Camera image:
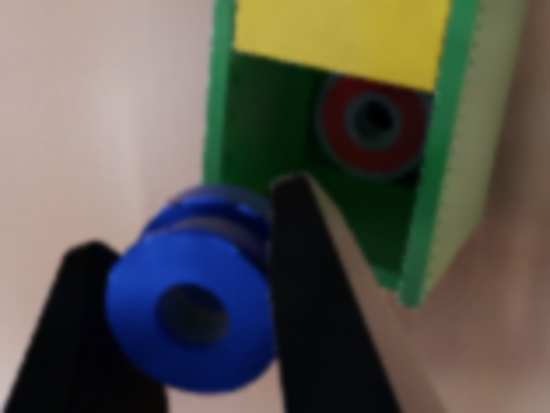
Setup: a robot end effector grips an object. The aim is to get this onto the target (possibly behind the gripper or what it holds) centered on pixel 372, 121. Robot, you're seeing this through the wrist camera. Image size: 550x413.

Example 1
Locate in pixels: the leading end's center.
[225, 261]
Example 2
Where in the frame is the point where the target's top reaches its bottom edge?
[368, 181]
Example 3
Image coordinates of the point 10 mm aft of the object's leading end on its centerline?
[202, 300]
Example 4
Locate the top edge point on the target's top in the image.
[377, 57]
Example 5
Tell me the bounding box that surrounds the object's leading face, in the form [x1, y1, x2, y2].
[146, 183, 308, 334]
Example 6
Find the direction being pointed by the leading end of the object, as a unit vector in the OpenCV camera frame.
[0.27, -0.45, 0.85]
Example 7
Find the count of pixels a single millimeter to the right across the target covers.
6.5
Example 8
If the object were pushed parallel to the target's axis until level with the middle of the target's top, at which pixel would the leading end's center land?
[350, 152]
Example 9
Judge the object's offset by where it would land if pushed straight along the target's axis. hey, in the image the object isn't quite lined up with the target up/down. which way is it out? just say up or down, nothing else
down
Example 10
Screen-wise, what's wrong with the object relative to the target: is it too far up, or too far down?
It's too far down on the screen.
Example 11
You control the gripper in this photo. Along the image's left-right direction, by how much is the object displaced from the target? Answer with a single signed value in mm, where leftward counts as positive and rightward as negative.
+3 mm
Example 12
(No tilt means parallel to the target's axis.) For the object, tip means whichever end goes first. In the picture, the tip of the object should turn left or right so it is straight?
right
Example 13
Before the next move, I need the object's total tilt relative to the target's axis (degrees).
11.0°
